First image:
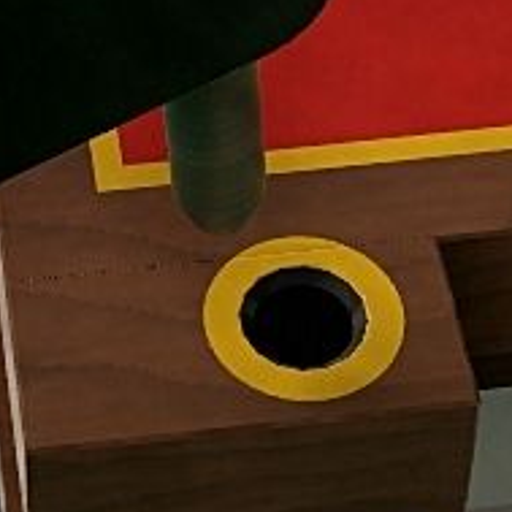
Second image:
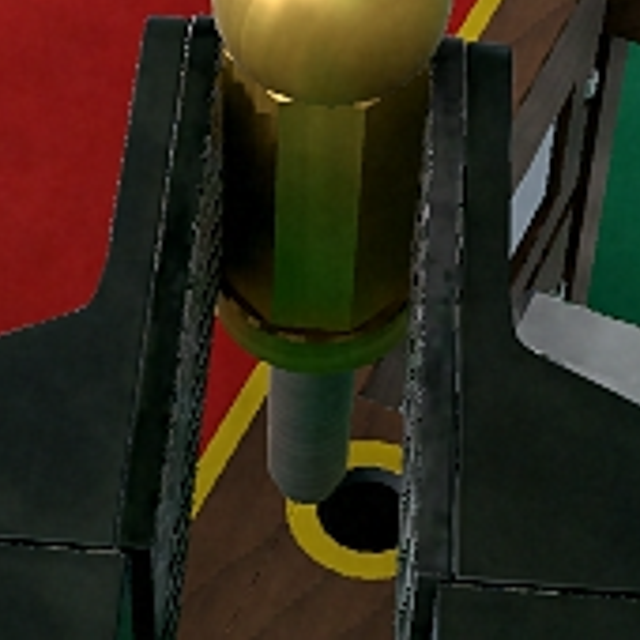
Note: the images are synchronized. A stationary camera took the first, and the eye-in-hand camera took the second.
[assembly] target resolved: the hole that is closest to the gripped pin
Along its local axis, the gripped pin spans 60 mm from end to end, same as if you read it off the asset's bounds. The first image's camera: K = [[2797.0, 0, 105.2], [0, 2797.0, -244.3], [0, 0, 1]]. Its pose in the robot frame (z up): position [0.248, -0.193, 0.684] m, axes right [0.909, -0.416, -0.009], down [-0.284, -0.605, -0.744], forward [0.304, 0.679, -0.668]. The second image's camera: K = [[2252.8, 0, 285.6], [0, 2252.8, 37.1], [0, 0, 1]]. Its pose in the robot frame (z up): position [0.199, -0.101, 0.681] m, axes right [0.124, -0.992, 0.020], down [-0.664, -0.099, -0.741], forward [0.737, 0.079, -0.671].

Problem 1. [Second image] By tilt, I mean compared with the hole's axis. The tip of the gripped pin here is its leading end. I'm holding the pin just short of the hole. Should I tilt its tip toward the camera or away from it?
Toward the camera.
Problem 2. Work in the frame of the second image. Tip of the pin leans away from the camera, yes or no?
Yes
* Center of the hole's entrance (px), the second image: (369, 508)
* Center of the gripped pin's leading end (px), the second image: (306, 482)
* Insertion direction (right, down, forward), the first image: [0.01, 0.74, 0.67]
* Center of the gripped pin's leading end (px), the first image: (221, 211)
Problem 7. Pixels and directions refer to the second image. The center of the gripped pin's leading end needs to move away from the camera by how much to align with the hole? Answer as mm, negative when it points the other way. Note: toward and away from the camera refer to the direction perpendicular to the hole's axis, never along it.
3.5
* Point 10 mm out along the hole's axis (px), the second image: (375, 427)
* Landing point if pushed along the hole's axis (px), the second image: (303, 541)
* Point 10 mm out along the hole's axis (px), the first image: (309, 218)
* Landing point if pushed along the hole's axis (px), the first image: (219, 283)
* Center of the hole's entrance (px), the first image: (303, 316)
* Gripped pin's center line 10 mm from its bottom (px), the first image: (212, 114)
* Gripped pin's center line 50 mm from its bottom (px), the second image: (329, 24)
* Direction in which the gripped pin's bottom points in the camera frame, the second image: [-0.02, 0.68, 0.73]
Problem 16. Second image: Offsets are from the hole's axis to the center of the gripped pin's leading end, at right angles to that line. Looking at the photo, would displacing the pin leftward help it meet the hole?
No
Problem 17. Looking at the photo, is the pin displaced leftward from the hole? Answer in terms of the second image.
Yes
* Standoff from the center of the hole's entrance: 7.4 mm
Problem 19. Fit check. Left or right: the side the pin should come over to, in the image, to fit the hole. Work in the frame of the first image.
Right
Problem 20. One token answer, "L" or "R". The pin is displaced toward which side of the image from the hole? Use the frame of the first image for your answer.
L
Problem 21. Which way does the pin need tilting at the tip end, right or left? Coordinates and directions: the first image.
Left
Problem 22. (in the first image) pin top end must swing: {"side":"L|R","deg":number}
{"side":"R","deg":4}
